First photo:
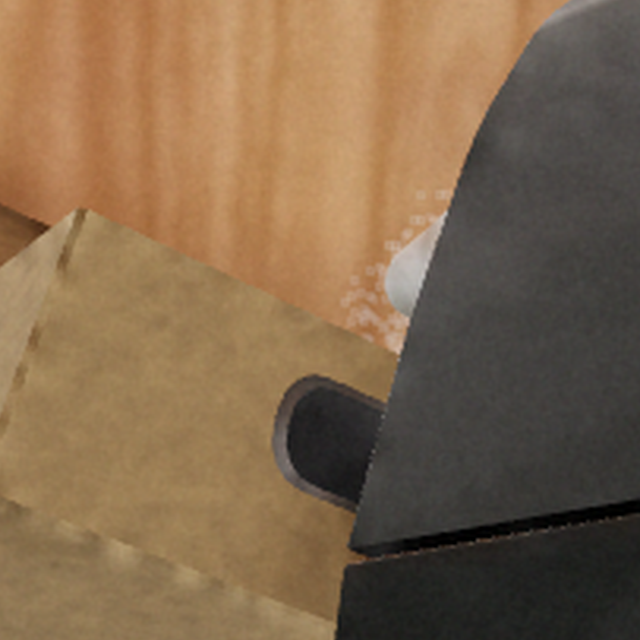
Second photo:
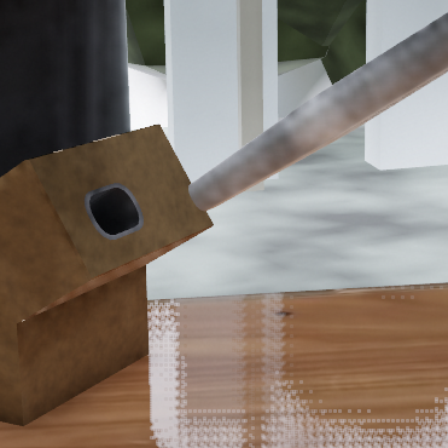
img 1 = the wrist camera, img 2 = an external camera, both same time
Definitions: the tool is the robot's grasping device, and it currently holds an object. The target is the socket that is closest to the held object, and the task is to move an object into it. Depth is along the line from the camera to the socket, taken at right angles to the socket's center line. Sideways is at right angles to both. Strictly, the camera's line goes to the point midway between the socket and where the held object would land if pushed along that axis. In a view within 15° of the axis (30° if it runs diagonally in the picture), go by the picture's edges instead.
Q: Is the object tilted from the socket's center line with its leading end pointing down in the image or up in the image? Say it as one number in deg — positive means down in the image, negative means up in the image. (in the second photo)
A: 0.8

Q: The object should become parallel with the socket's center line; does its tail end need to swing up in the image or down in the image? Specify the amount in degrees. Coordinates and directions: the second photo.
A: down, 0.8°

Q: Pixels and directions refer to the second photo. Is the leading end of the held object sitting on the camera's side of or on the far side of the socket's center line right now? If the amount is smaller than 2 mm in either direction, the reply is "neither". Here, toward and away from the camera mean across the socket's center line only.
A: far side

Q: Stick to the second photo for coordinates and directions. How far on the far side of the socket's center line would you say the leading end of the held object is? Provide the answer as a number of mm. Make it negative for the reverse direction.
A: 5.1

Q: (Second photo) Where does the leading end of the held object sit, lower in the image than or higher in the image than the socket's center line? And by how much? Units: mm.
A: lower, 6.4 mm
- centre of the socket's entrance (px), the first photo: (356, 450)
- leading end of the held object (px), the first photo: (429, 292)
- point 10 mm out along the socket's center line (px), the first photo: (426, 407)
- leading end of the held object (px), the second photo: (203, 195)
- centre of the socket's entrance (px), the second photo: (114, 210)
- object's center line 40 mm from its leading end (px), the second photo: (374, 88)
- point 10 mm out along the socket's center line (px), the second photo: (151, 187)
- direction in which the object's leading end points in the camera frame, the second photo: [-0.70, 0.42, 0.58]
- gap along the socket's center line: 16.0 mm
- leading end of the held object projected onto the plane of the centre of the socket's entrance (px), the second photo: (144, 231)
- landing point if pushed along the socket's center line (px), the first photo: (318, 366)
